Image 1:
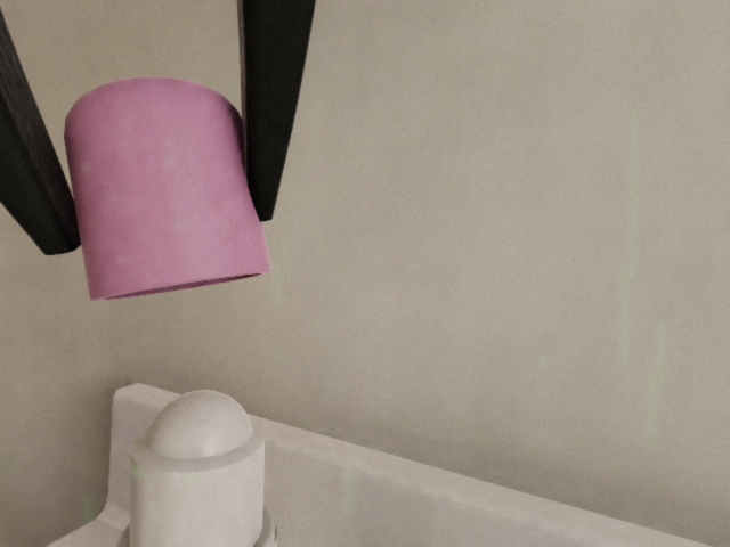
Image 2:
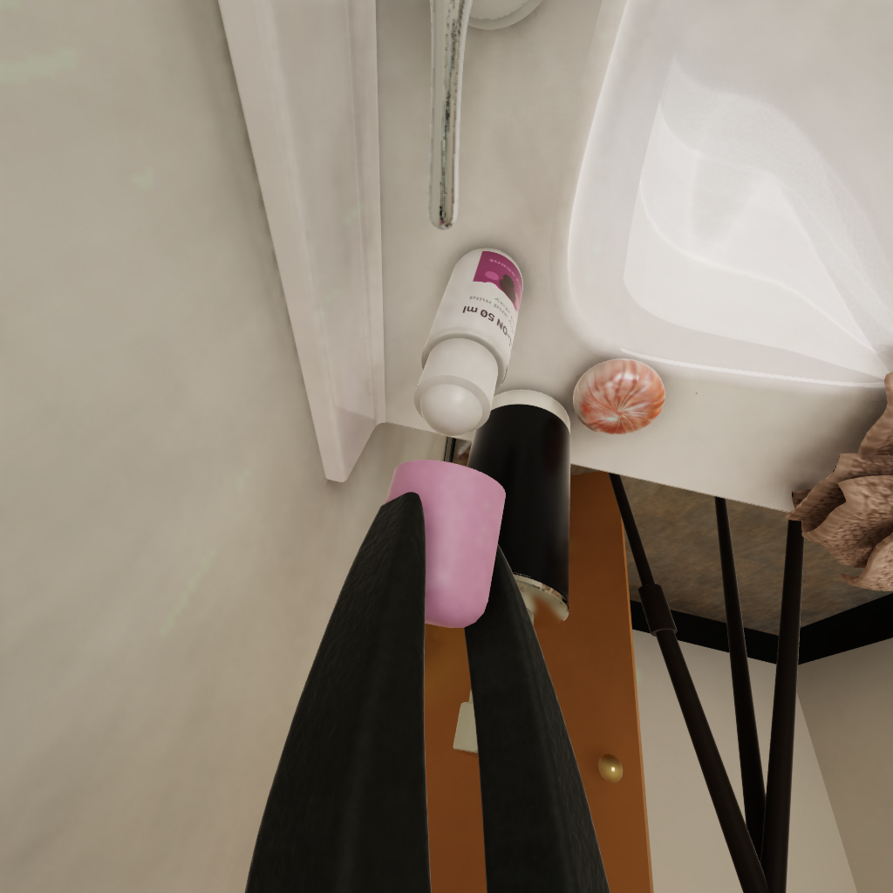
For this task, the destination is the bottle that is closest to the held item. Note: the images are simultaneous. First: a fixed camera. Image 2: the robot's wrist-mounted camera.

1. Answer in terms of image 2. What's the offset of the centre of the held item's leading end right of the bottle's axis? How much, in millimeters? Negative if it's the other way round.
6.5
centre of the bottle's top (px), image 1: (200, 393)
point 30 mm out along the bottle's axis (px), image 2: (426, 492)
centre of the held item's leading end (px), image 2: (449, 485)
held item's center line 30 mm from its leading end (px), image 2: (428, 578)
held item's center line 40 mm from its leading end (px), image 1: (155, 105)
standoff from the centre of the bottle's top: 26.7 mm
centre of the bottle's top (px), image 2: (445, 426)
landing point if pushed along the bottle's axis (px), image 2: (463, 426)
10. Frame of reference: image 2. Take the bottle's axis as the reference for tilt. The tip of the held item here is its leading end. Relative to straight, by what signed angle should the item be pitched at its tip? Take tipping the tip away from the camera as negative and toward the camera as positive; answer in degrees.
-14°
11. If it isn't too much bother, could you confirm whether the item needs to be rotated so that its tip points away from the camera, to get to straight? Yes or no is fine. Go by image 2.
Yes
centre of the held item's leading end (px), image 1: (187, 286)
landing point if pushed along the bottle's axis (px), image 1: (185, 404)
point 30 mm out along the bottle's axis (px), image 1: (202, 268)
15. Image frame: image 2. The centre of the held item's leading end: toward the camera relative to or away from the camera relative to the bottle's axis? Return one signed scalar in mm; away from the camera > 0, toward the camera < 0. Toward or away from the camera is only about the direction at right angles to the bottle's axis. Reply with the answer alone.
-2.8
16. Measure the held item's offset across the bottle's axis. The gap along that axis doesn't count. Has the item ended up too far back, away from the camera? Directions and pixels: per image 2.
No
